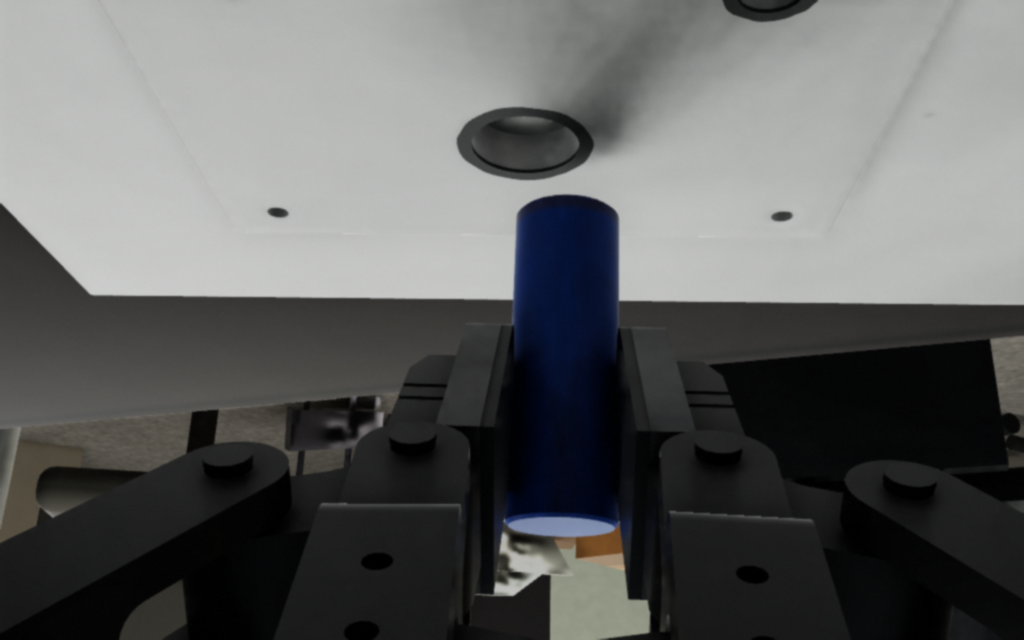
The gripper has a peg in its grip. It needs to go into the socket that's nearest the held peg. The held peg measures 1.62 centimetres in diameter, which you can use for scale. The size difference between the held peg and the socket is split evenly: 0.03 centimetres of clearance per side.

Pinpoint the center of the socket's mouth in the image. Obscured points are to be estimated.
(525,145)

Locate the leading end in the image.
(567,216)

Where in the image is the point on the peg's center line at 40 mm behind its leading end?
(562,465)

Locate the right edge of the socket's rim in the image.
(579,146)

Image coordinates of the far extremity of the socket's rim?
(525,173)

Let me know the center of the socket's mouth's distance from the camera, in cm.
17.5 cm

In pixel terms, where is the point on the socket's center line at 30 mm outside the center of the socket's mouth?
(521,320)

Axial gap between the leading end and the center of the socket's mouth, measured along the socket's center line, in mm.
11 mm

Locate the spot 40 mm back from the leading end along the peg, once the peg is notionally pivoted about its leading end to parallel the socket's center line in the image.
(566,464)

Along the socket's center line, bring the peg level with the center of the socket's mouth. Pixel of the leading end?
(568,157)

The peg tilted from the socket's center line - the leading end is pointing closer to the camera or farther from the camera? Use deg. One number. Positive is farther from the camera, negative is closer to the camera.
-1

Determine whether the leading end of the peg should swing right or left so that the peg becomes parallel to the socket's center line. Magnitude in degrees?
left, 1 deg

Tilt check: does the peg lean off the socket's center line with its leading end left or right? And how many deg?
right, 1 deg

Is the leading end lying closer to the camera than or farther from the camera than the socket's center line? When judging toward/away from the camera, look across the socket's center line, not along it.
farther

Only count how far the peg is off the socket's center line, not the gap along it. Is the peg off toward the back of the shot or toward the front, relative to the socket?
Toward the back
